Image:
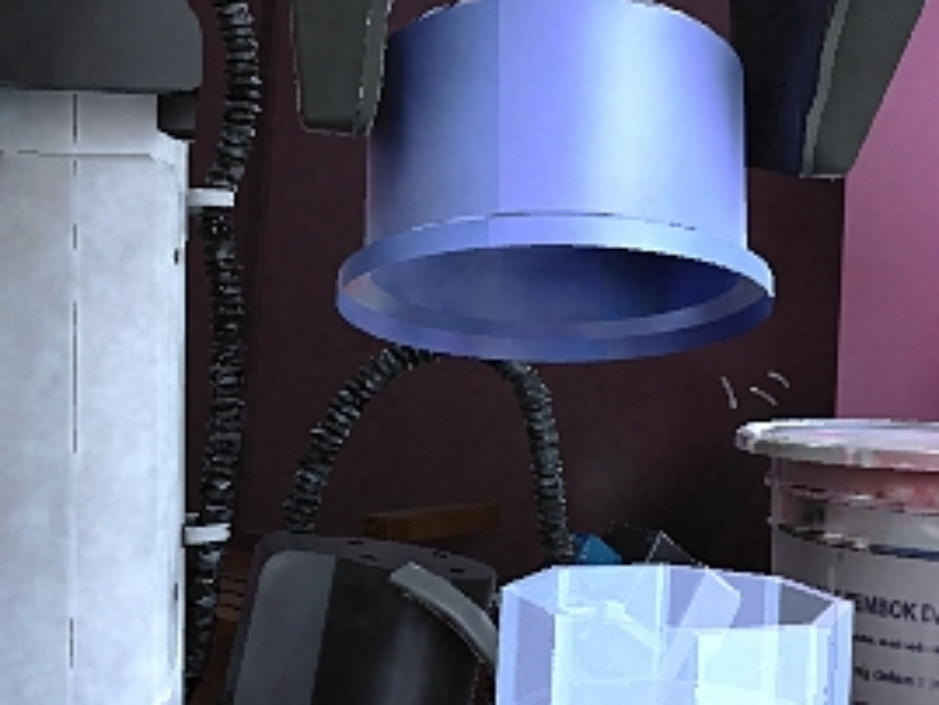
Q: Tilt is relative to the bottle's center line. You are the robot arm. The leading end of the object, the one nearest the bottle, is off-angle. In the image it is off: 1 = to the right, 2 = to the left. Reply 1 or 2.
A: 1
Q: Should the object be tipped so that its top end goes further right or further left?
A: right
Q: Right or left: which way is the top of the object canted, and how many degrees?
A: Left, 4 degrees
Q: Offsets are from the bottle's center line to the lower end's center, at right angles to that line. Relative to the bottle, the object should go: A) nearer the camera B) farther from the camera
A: B
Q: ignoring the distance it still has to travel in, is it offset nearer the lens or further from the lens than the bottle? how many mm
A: nearer the lens, 4 mm
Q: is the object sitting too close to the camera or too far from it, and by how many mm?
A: too close to the camera, 4 mm
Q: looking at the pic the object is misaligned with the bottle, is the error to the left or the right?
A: to the left
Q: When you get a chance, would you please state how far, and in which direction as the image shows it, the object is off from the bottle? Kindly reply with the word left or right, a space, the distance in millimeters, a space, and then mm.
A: left 11 mm
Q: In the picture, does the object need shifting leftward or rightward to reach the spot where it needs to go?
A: It needs shifting rightward.
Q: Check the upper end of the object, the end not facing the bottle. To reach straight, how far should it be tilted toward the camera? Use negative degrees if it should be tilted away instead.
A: 15°
